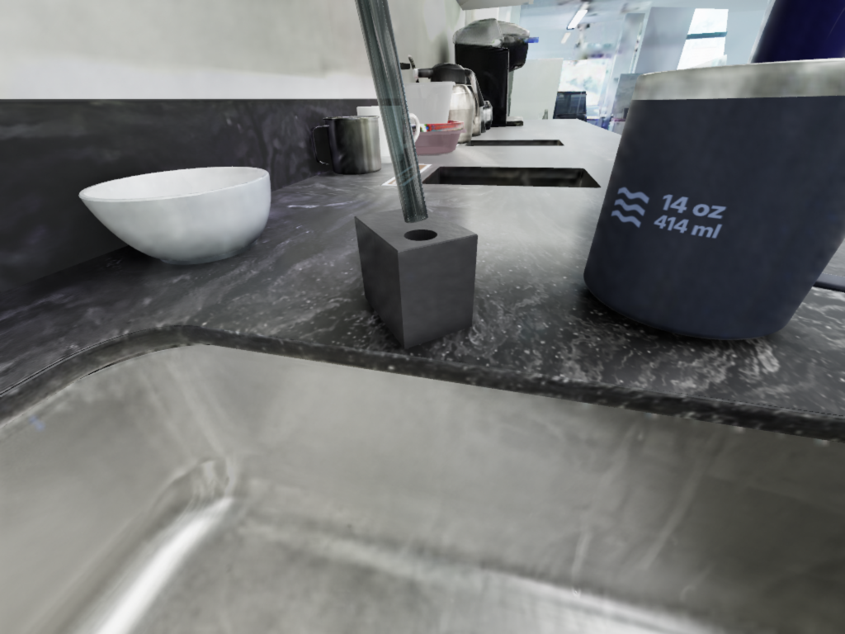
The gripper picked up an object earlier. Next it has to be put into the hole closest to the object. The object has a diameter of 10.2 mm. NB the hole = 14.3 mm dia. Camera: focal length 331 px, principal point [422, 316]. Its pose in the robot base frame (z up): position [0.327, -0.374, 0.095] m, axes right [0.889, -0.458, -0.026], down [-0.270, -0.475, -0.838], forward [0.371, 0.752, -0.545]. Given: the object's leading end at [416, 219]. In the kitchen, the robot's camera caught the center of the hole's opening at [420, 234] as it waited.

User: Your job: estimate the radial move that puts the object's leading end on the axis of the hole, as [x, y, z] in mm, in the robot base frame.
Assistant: [0.3, -2.8, 0.0]
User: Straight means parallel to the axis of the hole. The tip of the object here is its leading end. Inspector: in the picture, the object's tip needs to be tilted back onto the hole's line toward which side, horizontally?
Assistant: Left
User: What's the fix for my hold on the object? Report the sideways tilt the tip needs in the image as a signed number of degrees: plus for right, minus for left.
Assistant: -10°
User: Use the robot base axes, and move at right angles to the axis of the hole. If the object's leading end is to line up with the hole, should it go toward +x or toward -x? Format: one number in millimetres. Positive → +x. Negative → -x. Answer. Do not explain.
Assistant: 0
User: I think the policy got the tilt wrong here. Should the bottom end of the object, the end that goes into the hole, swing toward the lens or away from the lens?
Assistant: away
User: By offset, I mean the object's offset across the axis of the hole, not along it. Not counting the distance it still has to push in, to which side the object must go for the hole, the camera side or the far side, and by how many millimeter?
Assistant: To the camera side, 2 mm.
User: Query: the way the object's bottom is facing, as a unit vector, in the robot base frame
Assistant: [0.14, -0.10, -0.99]
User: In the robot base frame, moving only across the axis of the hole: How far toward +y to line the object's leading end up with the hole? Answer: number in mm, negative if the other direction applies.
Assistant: -3
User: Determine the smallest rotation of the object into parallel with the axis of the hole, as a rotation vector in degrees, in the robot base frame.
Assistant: [6, 8, 0]
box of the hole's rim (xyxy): [403, 229, 437, 240]
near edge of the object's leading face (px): [416, 222]
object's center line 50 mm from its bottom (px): [387, 76]
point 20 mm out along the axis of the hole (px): [419, 185]
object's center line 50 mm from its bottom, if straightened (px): [411, 72]
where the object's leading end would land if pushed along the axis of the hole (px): [417, 233]
